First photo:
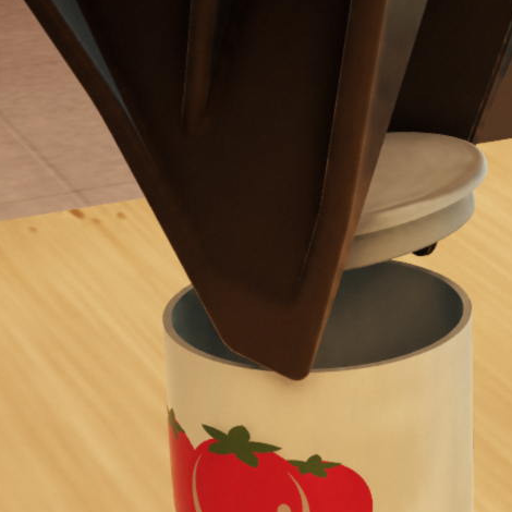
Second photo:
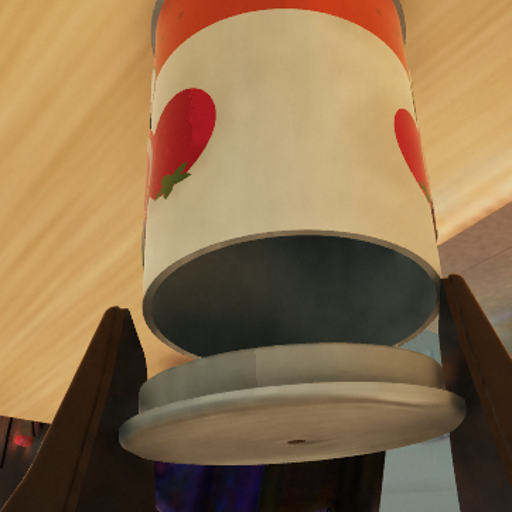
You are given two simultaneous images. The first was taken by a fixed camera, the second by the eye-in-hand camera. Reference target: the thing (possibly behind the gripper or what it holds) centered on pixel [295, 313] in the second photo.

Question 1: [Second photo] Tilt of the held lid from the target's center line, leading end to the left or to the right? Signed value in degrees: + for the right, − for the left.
-0.8

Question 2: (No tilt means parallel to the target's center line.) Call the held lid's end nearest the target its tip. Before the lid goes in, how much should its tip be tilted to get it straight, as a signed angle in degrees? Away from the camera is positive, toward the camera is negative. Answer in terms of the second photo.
+8.2°

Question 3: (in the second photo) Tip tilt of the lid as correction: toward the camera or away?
As correction, the tip should be tilted 8.2° away from the camera.

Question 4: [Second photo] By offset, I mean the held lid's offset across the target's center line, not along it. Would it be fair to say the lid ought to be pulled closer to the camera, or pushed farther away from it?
pushed

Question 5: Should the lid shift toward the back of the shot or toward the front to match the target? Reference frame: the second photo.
Toward the back

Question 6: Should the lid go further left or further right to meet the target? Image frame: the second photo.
right
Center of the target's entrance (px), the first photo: [317, 309]
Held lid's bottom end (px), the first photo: [331, 227]
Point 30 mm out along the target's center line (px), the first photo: [310, 109]
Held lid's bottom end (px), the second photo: [293, 386]
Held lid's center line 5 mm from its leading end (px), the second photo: [295, 422]
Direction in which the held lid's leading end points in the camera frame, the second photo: [-0.09, -0.94, 0.33]
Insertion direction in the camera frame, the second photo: [-0.08, -0.88, 0.46]
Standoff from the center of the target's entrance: 13 mm
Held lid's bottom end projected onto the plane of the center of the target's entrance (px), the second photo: [288, 306]
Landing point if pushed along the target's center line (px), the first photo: [334, 309]

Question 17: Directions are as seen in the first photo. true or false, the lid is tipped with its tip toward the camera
true

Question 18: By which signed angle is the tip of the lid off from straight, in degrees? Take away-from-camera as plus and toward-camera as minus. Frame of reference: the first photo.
-3.1°
